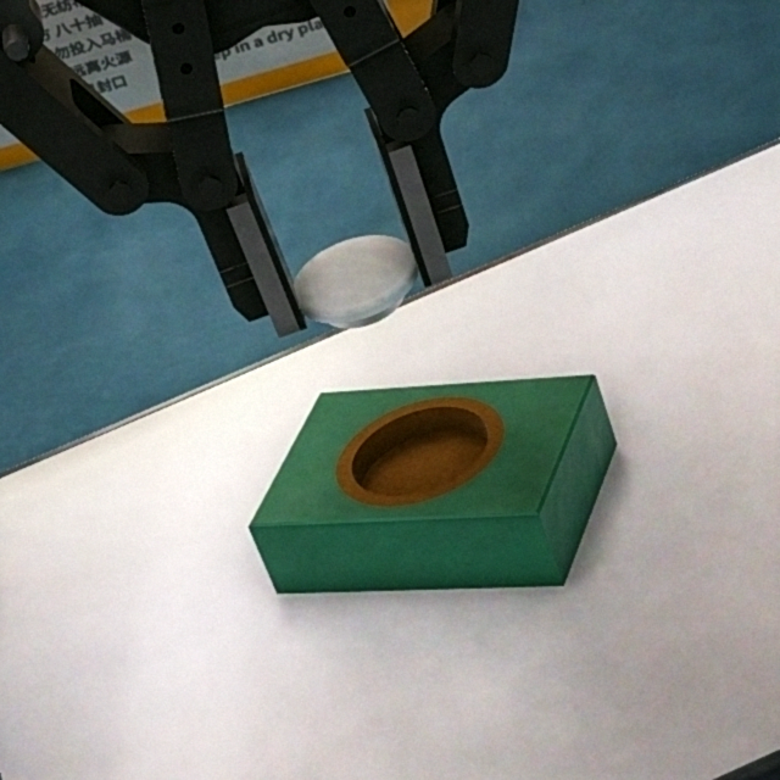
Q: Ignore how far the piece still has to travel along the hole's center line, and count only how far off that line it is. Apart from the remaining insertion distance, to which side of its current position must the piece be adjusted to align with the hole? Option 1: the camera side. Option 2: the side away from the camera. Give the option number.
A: 1
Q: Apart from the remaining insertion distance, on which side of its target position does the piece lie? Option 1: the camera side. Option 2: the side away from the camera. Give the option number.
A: 2
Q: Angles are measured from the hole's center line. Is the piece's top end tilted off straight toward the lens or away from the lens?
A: Toward the lens, 3 degrees.
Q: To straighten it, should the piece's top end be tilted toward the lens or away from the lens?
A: Away from the lens, 3 degrees.
